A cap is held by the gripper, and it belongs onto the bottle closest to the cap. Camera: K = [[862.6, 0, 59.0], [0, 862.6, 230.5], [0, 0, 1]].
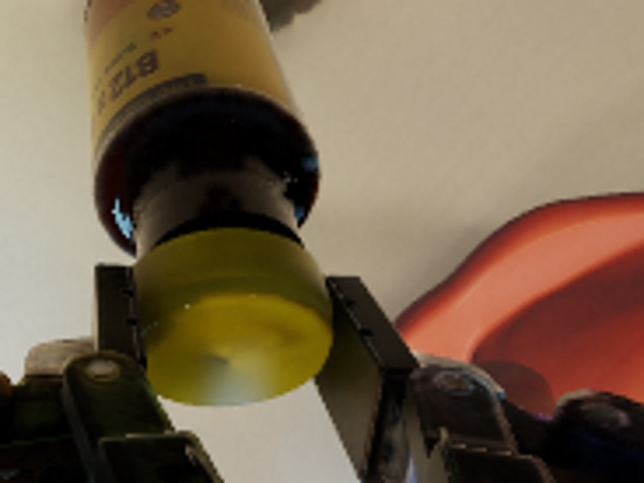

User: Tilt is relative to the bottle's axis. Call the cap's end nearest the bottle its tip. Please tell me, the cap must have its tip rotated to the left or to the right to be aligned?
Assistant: To the left.
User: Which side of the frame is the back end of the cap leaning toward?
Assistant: Left
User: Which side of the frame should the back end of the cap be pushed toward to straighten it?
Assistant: Right
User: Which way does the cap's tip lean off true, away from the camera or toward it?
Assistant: Toward
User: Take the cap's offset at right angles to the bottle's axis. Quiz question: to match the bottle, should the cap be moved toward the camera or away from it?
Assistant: Toward it
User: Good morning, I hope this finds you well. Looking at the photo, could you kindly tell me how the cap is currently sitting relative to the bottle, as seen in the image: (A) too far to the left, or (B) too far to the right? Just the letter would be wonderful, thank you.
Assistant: A
